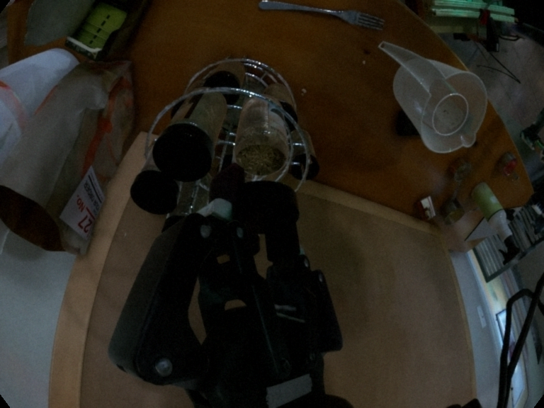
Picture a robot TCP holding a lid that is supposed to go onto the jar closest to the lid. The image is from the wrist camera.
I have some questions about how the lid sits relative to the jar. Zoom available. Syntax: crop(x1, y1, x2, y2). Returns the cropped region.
crop(190, 110, 330, 250)
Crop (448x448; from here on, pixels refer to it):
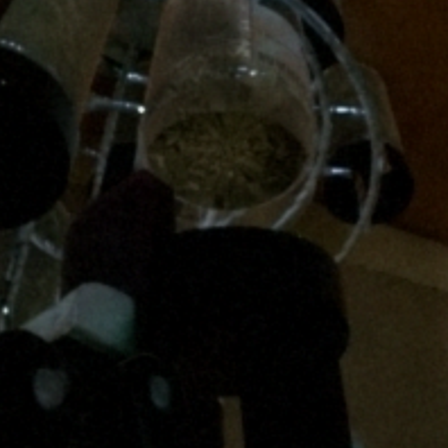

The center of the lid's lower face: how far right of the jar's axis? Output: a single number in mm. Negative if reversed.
0

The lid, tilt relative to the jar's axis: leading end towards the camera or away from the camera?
towards

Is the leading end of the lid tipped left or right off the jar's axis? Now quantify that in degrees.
left, 3 degrees
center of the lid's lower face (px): [226, 294]
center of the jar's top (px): [227, 152]
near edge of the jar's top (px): [228, 84]
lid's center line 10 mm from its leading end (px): [228, 340]
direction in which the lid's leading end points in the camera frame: [-0.07, -0.87, 0.49]
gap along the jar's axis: 45 mm
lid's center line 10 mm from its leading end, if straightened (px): [225, 335]
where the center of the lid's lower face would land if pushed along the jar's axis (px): [228, 151]
